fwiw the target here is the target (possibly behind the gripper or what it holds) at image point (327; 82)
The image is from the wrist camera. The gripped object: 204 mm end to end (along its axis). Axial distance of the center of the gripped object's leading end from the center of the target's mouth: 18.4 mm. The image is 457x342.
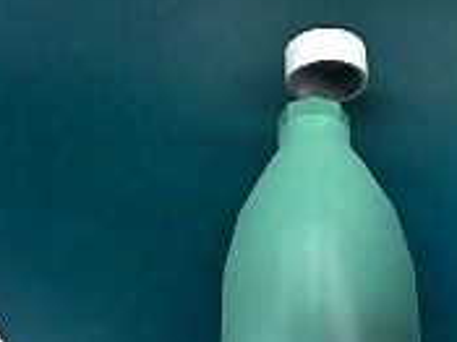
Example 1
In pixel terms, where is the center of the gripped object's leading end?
(313, 119)

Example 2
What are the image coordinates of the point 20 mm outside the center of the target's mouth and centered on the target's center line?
(329, 129)

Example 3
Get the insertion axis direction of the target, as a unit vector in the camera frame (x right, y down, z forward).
[0.00, -0.94, 0.33]

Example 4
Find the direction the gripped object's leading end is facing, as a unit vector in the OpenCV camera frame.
[0.02, -0.88, 0.47]

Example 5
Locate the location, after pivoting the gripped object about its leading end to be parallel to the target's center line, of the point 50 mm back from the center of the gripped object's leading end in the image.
(318, 250)

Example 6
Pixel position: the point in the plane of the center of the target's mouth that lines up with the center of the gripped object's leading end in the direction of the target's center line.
(311, 76)

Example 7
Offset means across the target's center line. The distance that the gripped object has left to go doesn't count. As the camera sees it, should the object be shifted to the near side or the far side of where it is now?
the far side

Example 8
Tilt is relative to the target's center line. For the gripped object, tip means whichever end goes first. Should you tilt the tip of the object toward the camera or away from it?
toward

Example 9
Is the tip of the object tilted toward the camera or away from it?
away
